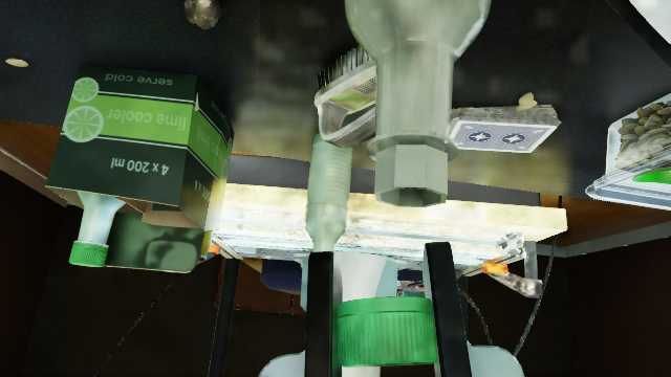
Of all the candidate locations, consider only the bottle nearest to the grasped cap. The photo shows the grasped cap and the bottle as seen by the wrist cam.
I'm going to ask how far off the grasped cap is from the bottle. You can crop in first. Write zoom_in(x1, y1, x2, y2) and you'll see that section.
zoom_in(220, 77, 520, 377)
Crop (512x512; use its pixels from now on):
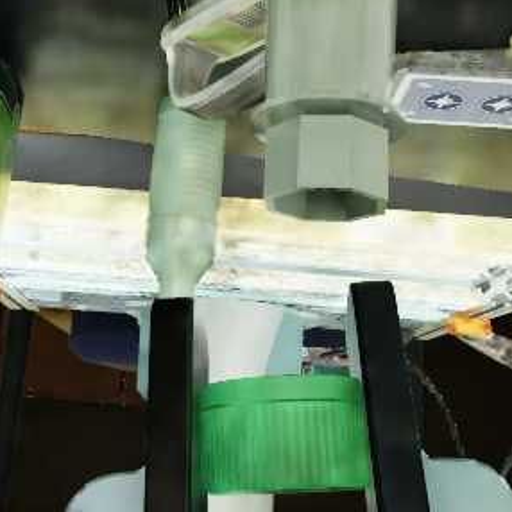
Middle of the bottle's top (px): (324,205)
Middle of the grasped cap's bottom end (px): (279,385)
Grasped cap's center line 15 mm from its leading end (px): (286,486)
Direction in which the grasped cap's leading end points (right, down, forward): [-0.04, -0.93, 0.37]
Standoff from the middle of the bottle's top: 29.2 mm
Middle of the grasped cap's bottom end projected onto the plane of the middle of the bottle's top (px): (286,211)
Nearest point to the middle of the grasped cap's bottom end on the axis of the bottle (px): (319,387)
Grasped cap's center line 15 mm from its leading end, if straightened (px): (274,485)

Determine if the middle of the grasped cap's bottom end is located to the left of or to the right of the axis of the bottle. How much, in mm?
Left, 6.3 mm

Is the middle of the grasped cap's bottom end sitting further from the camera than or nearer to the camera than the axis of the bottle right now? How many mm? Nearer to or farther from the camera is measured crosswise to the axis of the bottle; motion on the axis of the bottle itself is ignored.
Further, 4.0 mm

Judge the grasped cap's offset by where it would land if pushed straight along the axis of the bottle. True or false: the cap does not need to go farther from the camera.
True

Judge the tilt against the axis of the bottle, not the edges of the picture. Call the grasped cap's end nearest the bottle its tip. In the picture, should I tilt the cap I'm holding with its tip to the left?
No

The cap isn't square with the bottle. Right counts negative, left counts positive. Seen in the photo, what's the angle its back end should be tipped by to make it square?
7°

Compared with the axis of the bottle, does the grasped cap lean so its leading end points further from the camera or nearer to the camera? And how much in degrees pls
Further, 4°

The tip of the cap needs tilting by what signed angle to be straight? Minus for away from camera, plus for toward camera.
+4°
